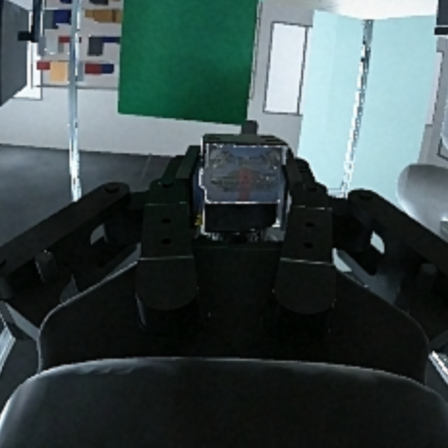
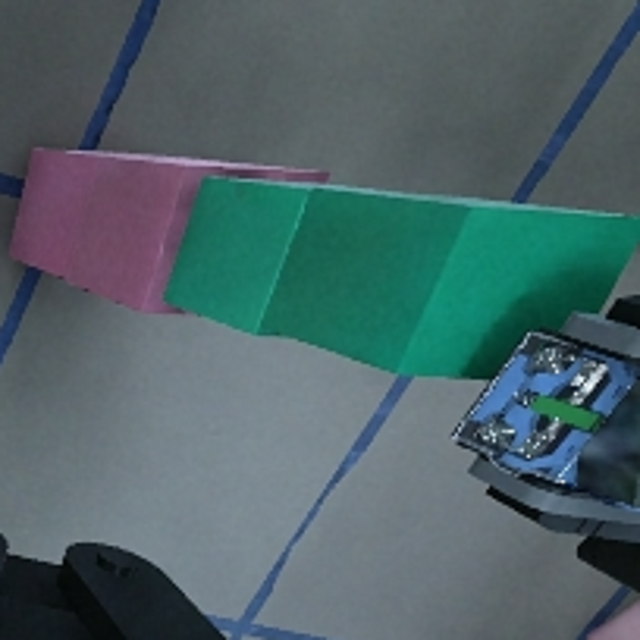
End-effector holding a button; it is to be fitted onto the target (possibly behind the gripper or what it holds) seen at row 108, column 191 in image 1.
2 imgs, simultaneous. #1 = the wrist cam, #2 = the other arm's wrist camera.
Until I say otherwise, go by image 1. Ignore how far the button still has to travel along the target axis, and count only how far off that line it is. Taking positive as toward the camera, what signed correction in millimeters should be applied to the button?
-2 mm
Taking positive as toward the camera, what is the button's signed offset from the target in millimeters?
+2 mm
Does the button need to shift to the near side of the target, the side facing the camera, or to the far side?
far
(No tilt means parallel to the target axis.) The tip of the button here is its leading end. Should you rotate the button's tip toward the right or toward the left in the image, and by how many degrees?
Toward the right, 3°
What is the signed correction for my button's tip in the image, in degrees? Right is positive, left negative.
3°
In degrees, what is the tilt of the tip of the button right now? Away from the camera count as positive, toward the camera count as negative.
+7°
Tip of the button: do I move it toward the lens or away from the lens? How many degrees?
Toward the lens, 7°
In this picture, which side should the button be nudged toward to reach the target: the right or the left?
It should be nudged toward the left.
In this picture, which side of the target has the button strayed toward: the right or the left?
It has strayed toward the right.
